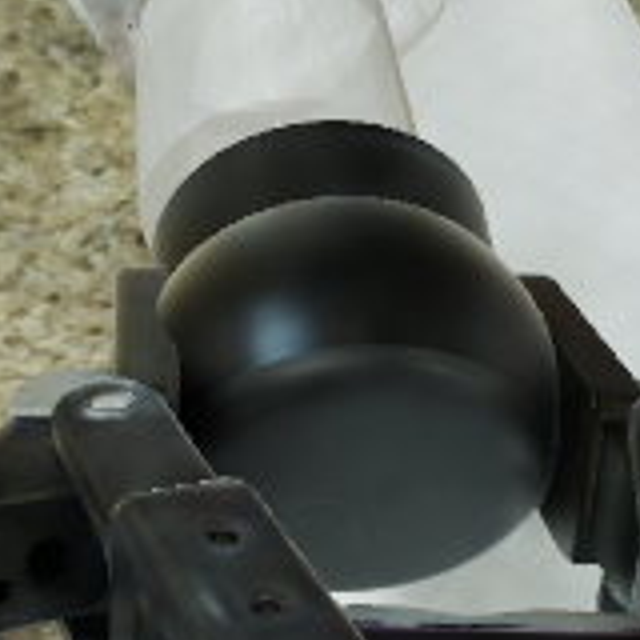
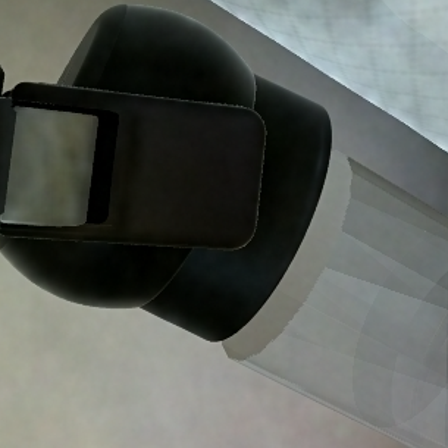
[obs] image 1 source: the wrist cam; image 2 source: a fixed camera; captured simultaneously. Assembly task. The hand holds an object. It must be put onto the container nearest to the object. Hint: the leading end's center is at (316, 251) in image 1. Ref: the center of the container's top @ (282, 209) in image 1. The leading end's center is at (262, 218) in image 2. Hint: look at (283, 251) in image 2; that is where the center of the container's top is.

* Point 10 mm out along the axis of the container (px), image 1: (289, 259)
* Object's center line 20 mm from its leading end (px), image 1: (333, 353)
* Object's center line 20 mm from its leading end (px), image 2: (166, 173)
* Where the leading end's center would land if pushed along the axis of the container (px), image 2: (284, 230)
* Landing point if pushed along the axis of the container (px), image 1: (312, 227)
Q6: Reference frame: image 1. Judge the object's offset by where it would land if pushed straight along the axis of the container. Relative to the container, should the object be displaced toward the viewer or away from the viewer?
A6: Toward the viewer
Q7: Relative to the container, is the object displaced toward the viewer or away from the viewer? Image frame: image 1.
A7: Away from the viewer
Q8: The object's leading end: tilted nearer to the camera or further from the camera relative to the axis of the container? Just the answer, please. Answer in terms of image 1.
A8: Further
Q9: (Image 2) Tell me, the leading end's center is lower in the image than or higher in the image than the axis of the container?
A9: Higher
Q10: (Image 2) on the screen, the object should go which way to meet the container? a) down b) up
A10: a
